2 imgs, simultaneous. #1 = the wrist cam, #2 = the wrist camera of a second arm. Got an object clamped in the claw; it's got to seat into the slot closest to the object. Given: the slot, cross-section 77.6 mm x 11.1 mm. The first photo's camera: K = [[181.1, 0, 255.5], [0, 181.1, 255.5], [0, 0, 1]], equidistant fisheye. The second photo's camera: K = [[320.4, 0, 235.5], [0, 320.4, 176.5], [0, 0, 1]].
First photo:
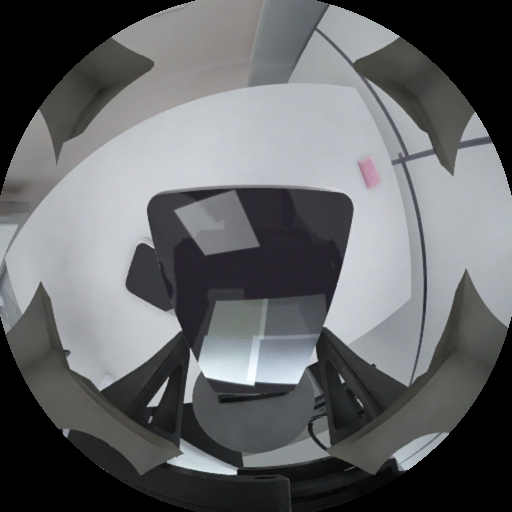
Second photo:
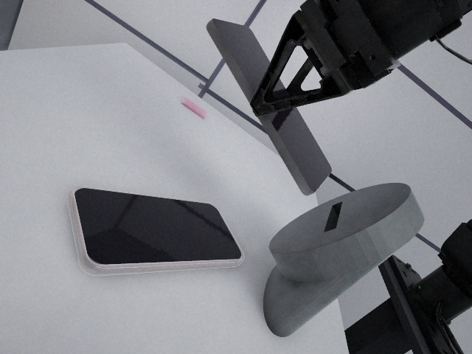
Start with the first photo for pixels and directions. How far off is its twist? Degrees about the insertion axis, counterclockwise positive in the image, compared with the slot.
-8

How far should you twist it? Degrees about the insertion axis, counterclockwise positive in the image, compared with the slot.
+8

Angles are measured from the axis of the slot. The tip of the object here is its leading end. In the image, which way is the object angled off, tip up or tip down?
Tip down

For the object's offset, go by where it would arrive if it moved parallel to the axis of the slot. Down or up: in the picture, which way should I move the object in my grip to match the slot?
up

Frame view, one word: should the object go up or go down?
up
